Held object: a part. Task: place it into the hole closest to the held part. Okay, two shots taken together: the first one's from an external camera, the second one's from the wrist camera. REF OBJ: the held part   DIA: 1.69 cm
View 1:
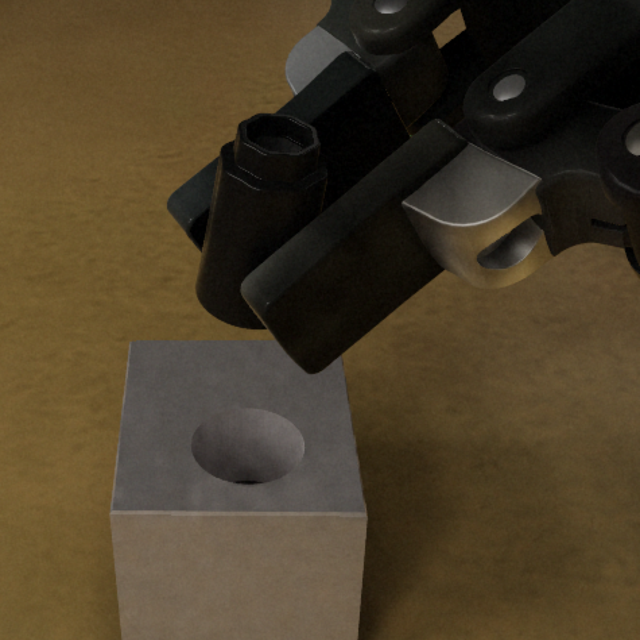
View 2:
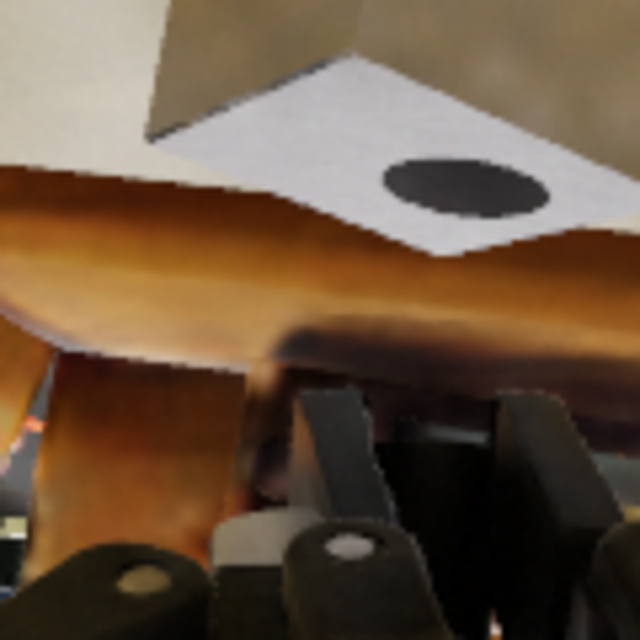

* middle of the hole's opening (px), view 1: (247, 444)
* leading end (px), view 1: (249, 293)
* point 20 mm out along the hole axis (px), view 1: (247, 350)
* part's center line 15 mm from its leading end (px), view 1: (263, 216)
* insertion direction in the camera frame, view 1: [0.06, 0.84, 0.54]
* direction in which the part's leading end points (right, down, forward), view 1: [-0.07, 0.77, 0.64]
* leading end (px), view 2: (421, 454)
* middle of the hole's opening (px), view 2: (464, 189)
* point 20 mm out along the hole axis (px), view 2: (434, 358)
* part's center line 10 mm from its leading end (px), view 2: (420, 540)
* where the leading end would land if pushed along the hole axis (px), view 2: (468, 189)
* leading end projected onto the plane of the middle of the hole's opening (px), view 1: (249, 445)
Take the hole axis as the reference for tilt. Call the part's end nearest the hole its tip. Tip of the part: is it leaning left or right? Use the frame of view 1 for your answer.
Left.
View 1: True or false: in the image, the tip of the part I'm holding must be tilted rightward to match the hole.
True
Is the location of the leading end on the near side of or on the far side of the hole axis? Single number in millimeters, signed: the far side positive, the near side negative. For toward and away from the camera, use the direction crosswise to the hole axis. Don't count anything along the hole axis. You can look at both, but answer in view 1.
-0.3
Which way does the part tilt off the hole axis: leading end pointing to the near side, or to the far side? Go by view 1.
far side
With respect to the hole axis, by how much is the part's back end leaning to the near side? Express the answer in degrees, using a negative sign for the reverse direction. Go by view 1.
6
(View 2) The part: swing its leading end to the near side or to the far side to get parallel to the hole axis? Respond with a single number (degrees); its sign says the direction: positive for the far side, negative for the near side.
-2
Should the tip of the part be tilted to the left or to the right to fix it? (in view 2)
The tip should be tilted to the right.
